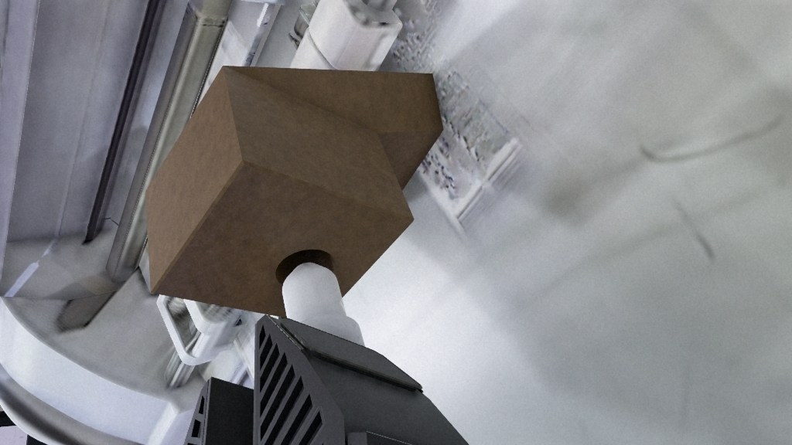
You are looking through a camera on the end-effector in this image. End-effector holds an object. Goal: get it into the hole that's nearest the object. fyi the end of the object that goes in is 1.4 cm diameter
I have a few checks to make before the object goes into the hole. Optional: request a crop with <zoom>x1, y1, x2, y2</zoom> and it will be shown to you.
<zoom>220, 180, 410, 370</zoom>
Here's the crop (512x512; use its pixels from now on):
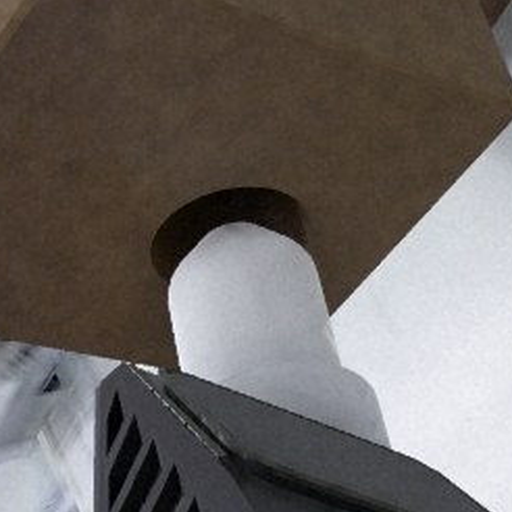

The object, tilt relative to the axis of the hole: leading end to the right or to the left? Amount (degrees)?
right, 1.5°

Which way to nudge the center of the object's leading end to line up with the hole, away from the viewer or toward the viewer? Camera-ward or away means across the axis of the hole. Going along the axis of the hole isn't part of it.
away

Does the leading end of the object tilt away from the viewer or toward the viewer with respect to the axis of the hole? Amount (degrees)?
away, 1.4°

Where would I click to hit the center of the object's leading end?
(233, 242)

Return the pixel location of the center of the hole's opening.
(231, 241)

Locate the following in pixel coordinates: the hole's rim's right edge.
(310, 220)

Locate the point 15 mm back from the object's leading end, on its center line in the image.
(261, 367)

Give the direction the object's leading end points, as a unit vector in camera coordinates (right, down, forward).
[-0.26, -0.70, 0.66]

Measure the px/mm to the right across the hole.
10.1

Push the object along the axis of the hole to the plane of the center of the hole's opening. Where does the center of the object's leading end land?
(222, 200)

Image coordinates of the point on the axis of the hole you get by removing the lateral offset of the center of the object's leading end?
(242, 283)
